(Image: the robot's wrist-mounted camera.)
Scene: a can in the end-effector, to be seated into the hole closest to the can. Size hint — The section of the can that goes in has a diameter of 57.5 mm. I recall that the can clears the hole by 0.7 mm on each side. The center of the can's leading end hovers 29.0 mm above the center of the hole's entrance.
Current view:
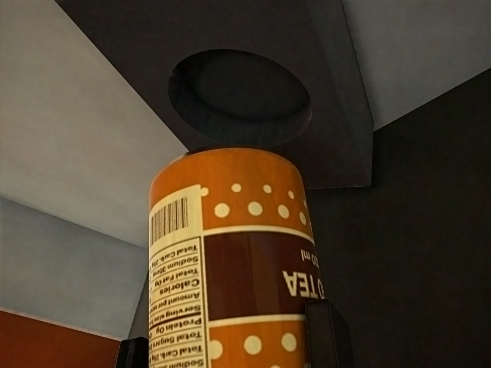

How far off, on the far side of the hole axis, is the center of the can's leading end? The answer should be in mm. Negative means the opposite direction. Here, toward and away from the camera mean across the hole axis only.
7.6
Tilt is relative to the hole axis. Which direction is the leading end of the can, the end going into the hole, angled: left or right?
left
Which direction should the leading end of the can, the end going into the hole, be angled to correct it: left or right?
right
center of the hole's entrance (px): [238, 105]
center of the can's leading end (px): [225, 176]
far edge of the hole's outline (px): [229, 144]
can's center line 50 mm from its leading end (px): [238, 308]
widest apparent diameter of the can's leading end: 128 px
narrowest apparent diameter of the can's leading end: 61 px
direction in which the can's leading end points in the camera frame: [-0.11, -0.88, 0.46]
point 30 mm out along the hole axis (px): [223, 168]
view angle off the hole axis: 51.4°
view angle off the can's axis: 61.4°
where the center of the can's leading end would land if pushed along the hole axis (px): [239, 117]
